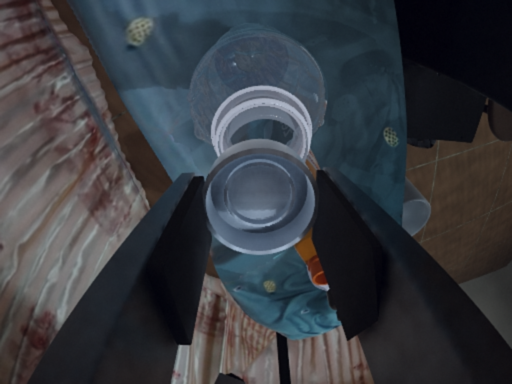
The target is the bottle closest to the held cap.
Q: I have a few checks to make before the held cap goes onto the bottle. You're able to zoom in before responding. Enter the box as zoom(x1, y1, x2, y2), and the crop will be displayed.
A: zoom(190, 70, 410, 290)
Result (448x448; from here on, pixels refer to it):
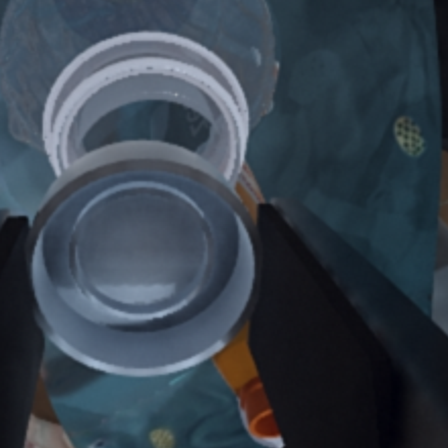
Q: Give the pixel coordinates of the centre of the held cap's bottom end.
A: (140, 243)
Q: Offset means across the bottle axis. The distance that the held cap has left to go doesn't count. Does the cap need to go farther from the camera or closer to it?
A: Closer to the camera, by 7.3 mm.
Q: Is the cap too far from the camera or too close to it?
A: Too far from the camera, by 7.3 mm.
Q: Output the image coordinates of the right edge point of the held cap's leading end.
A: (245, 233)
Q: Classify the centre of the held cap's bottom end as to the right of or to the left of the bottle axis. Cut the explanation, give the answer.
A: left
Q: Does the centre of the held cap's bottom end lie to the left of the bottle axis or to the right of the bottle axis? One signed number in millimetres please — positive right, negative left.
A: -2.9
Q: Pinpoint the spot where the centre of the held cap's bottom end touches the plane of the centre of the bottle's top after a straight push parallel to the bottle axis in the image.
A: (138, 208)
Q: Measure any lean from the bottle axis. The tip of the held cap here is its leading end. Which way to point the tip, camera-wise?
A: Toward the camera.
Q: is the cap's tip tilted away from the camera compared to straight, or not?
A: yes
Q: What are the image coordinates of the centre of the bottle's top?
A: (151, 171)
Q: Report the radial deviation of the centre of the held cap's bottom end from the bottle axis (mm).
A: 7.8
